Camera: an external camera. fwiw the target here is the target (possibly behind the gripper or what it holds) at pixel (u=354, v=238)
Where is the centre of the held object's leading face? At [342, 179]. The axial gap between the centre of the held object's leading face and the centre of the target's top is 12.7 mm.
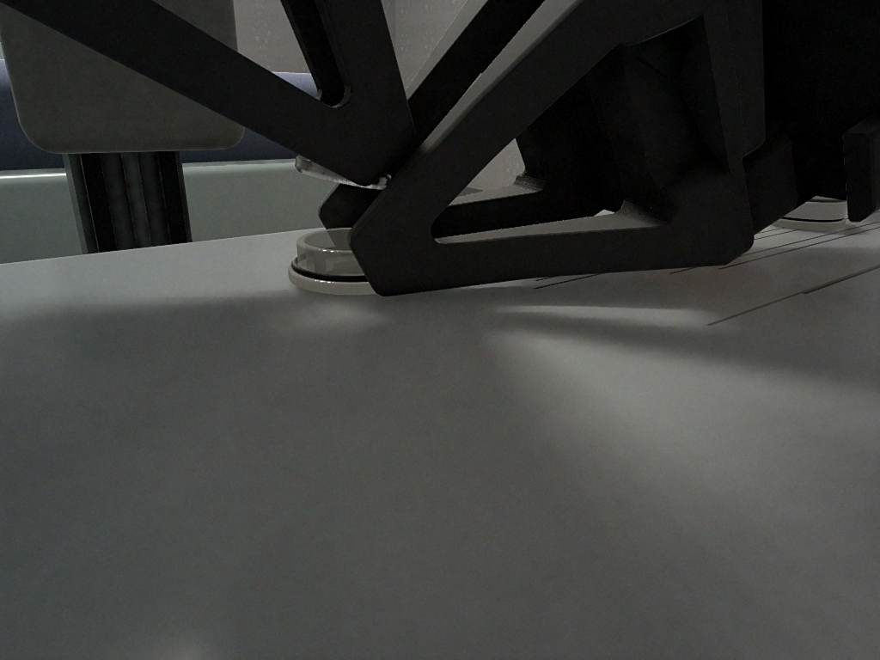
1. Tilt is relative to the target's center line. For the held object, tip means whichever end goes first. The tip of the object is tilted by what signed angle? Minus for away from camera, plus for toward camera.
+3°
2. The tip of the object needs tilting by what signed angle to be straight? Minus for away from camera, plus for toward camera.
-3°
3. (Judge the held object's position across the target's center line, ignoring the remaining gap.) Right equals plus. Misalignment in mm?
-2 mm
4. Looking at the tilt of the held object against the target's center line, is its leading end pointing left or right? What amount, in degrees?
Left, 11°
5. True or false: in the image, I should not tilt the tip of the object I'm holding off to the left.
True
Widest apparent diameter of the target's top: 115 px
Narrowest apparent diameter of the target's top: 26 px
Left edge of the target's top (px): [296, 238]
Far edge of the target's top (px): [354, 226]
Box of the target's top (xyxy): [296, 226, 411, 252]
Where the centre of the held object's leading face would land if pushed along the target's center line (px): [344, 238]
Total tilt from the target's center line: 12°
